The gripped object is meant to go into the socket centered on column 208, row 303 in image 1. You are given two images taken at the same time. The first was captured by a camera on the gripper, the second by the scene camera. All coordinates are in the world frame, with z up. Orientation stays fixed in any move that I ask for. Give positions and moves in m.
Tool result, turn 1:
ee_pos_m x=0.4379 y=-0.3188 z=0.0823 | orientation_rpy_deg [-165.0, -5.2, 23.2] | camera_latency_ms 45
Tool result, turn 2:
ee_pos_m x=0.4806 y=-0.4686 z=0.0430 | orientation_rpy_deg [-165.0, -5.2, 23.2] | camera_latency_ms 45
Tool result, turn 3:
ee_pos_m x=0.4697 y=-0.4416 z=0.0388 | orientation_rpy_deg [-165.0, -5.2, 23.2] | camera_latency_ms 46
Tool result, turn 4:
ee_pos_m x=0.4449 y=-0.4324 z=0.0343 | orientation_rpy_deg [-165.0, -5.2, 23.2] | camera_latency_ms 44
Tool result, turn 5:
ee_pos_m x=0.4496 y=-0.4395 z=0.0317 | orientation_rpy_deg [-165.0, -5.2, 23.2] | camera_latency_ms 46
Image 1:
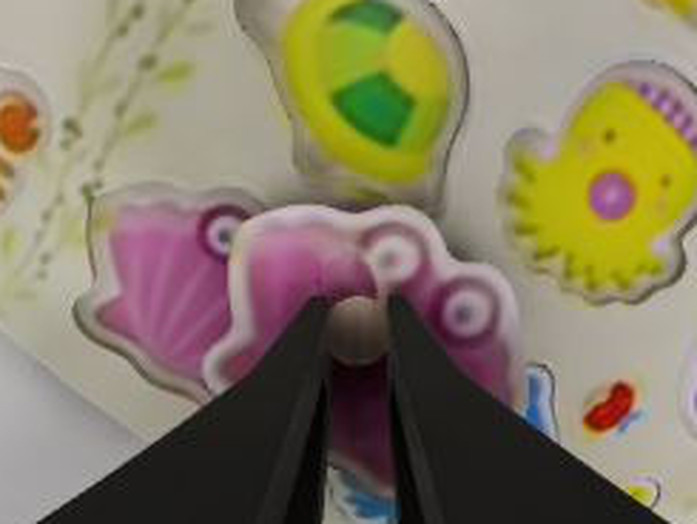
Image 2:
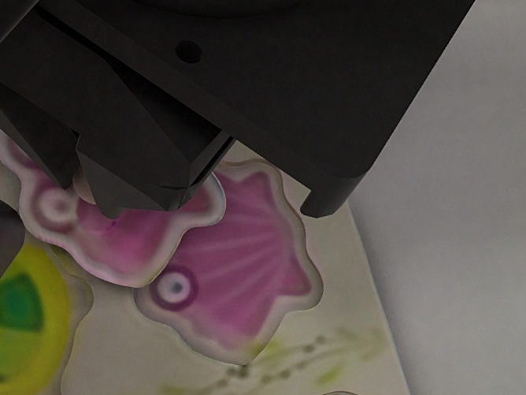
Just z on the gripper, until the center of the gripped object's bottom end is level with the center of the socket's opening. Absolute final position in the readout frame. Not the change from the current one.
x=0.4496 y=-0.4395 z=0.0120
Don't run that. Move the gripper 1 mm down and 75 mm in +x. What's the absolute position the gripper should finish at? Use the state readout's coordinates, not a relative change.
x=0.5246 y=-0.4395 z=0.0307
